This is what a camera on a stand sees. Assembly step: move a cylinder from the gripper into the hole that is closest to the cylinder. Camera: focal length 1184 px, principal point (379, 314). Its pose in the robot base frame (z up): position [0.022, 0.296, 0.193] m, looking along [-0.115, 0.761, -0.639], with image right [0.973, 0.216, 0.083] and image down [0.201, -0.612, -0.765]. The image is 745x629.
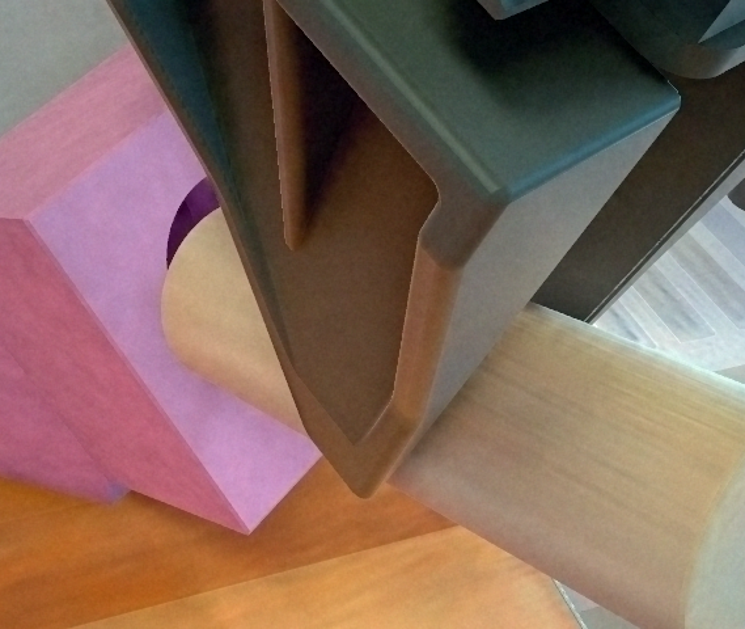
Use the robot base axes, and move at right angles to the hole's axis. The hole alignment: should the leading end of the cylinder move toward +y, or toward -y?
+y
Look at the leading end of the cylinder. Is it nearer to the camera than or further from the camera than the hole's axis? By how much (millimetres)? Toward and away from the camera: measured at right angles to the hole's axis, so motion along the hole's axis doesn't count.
Nearer, 10.6 mm
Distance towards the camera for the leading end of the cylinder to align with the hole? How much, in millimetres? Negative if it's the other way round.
-10.6
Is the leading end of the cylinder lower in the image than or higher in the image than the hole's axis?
Lower
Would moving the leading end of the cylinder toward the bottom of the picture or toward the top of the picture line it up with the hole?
Up
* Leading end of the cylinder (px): (236, 288)
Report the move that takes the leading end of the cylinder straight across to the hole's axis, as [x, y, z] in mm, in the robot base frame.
[6.5, 9.9, -0.2]
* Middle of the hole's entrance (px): (245, 255)
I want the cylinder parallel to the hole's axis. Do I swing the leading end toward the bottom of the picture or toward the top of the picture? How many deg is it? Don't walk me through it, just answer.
Down, 13°
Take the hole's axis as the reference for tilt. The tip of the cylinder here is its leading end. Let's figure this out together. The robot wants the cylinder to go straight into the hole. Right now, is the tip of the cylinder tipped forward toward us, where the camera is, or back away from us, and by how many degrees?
Forward toward us, 7 degrees.
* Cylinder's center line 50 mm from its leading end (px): (482, 405)
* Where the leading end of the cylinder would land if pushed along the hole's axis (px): (188, 282)
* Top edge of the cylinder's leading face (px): (260, 197)
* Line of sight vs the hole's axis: 35°
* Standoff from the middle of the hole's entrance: 13.9 mm
